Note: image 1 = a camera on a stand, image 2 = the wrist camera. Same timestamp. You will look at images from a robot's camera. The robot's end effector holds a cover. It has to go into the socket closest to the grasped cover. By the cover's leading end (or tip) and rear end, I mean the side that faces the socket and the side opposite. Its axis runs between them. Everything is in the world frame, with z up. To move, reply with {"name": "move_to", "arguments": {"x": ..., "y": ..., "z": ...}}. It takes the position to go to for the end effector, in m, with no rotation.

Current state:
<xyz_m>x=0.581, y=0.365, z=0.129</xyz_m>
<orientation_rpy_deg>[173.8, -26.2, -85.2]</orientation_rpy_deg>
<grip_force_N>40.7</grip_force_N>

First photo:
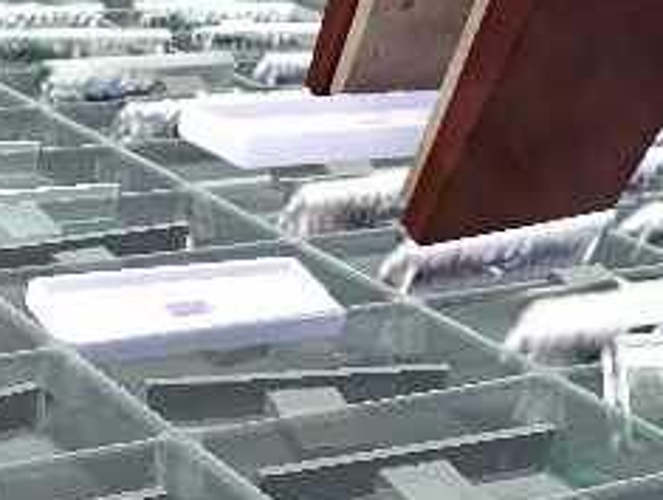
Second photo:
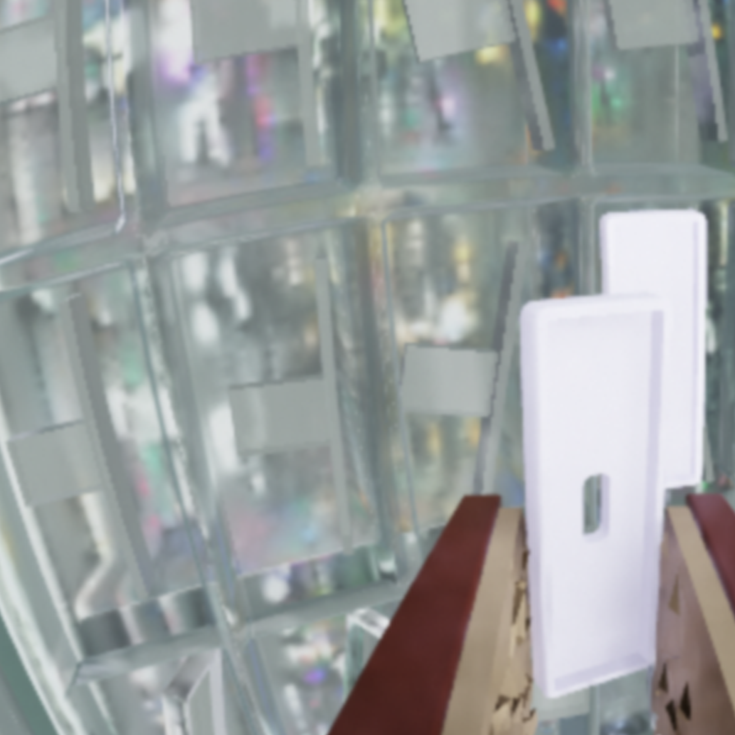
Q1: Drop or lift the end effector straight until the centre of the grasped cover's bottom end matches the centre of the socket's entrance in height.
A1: {"name": "move_to", "arguments": {"x": 0.581, "y": 0.365, "z": 0.107}}
